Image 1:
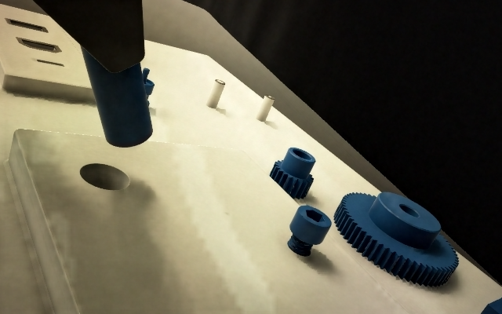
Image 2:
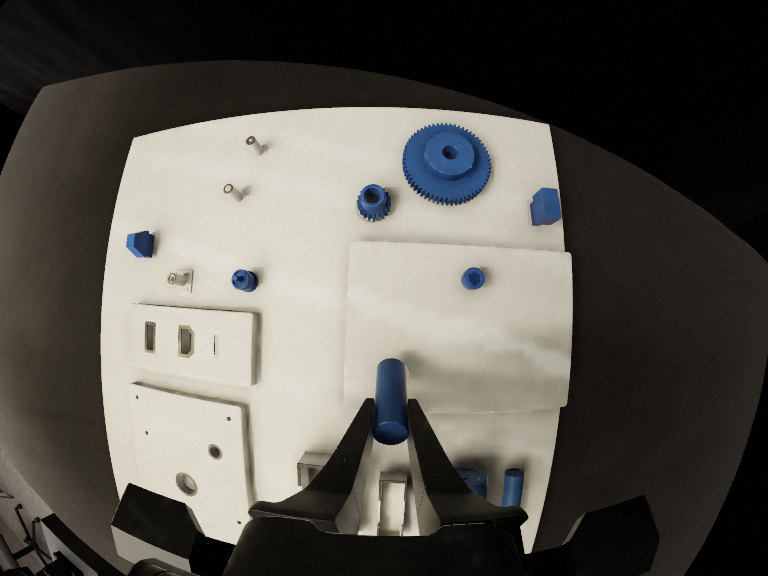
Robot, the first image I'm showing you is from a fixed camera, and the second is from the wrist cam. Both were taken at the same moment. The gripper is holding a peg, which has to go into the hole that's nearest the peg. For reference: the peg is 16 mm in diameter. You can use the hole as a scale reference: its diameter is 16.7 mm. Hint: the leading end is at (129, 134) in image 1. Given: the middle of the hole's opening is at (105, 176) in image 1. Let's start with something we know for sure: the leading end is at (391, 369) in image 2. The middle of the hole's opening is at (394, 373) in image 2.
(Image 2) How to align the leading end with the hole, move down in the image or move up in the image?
down
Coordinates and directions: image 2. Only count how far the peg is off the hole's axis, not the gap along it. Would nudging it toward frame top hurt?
Yes
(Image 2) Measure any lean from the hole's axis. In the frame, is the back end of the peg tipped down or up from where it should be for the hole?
down
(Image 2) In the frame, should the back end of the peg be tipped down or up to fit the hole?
up
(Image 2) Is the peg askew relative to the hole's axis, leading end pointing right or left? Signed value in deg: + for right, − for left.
0
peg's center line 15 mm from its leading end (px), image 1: (120, 96)
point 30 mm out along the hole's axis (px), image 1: (129, 97)
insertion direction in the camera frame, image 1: [-0.37, 0.86, 0.36]
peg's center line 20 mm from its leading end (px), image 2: (391, 392)
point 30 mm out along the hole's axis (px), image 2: (395, 383)
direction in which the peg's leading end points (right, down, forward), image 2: [0.02, -0.38, 0.93]
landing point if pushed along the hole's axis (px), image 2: (391, 365)
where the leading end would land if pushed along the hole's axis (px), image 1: (117, 173)
